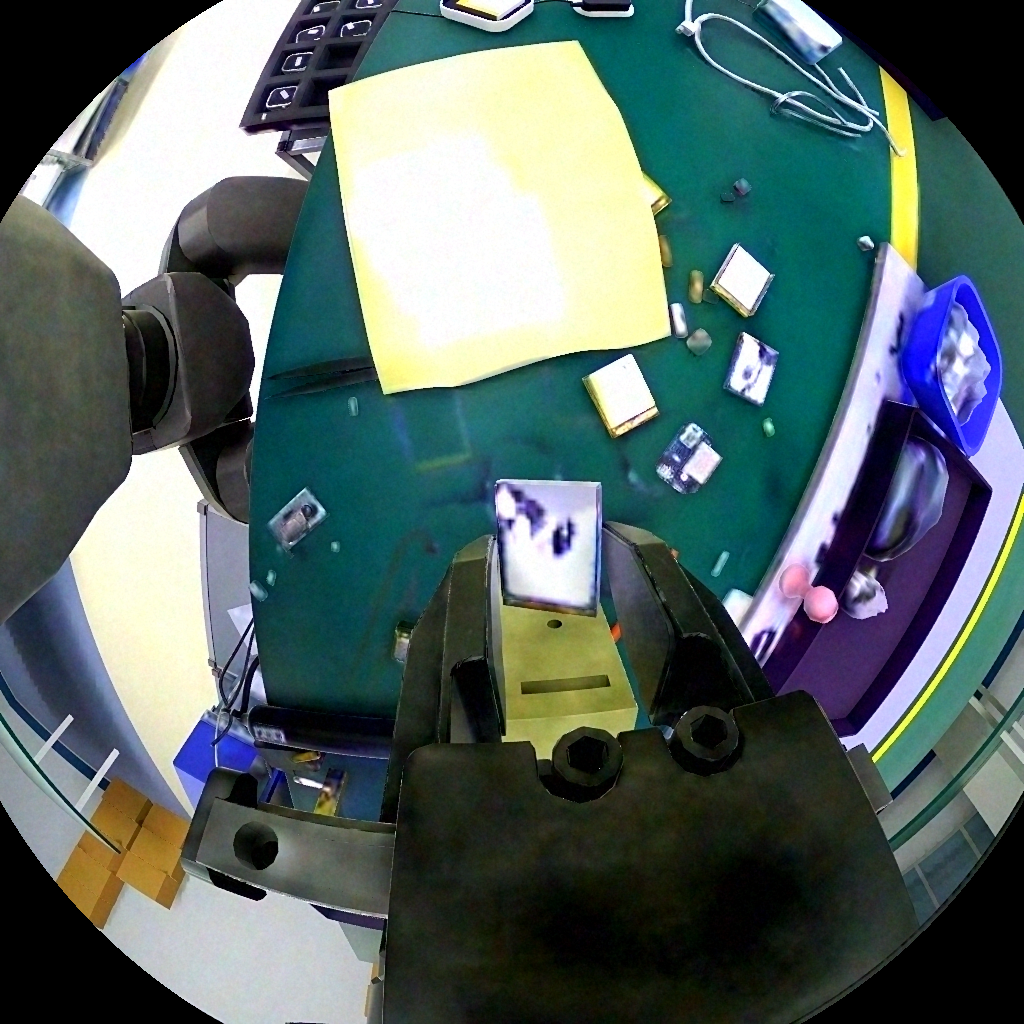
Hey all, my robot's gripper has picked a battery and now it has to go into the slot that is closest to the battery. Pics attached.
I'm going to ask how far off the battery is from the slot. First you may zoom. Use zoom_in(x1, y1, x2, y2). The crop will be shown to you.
zoom_in(330, 400, 690, 760)
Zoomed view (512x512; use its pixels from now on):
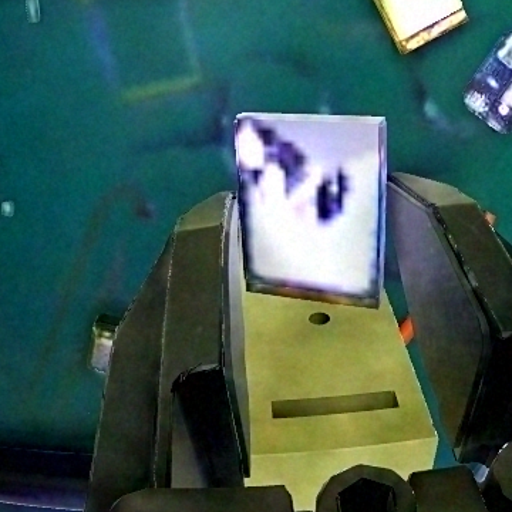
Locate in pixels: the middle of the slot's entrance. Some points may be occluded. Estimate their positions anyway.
(335, 405)
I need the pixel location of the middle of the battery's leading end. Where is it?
(312, 296)
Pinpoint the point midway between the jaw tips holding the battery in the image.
(309, 192)
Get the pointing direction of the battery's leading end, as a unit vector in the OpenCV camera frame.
[0.05, 0.97, 0.25]
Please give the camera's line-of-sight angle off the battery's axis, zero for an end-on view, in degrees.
61
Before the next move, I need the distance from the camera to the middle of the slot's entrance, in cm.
13.6 cm
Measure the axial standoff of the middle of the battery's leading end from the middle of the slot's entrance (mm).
31.2
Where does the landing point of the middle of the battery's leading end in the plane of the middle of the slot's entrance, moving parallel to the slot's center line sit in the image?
(313, 406)
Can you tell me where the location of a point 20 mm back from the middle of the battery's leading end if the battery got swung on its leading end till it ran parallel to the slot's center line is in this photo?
(310, 206)
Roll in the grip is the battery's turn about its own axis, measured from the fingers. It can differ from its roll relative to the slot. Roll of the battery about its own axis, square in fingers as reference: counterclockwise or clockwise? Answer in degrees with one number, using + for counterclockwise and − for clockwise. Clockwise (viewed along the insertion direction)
-24
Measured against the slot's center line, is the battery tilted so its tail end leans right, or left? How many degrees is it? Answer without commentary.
0 degrees
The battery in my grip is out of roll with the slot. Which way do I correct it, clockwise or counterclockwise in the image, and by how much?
Counterclockwise, by 23°.
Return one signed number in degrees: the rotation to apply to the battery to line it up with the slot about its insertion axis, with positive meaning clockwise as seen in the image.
-23
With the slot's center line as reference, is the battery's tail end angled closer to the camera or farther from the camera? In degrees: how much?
6 degrees farther
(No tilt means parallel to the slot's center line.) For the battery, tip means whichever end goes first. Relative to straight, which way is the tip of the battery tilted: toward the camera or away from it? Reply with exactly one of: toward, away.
toward
